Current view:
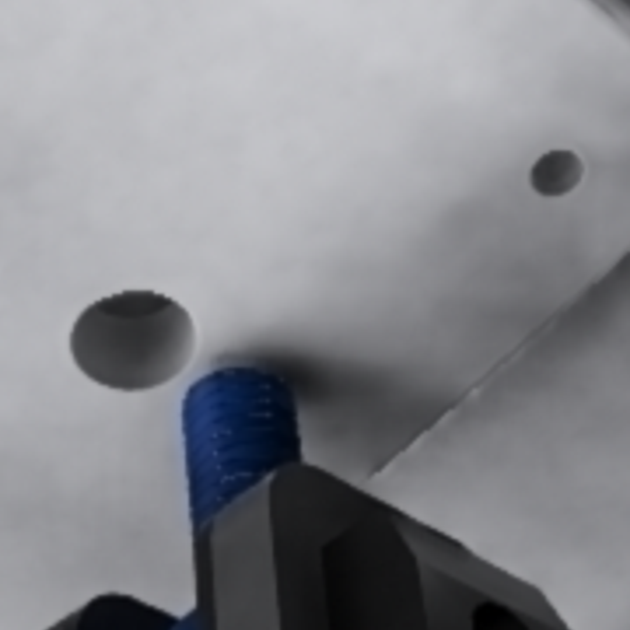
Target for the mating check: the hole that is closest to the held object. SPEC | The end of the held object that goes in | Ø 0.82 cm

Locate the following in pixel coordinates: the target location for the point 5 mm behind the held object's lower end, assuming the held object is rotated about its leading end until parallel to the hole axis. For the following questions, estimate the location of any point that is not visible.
[243, 445]

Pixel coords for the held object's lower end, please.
[237, 399]

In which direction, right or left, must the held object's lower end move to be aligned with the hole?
left

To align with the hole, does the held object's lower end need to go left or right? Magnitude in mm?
7.0 mm left

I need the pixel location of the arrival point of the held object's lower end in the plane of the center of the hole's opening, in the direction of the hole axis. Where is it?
[235, 386]

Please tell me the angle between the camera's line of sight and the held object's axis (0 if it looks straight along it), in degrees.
51

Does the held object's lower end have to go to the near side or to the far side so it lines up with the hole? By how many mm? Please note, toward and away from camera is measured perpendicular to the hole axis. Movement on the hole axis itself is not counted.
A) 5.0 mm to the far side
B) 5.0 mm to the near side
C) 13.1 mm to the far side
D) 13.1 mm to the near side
B

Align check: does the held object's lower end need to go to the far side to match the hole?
no

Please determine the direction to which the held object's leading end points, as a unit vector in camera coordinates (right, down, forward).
[-0.07, -0.64, 0.77]

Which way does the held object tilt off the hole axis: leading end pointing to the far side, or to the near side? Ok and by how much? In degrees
11 deg to the near side

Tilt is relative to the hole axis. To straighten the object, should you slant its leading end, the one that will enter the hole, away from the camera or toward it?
away

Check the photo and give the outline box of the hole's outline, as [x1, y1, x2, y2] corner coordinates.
[72, 293, 196, 390]

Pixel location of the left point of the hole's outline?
[72, 348]

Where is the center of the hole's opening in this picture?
[134, 342]
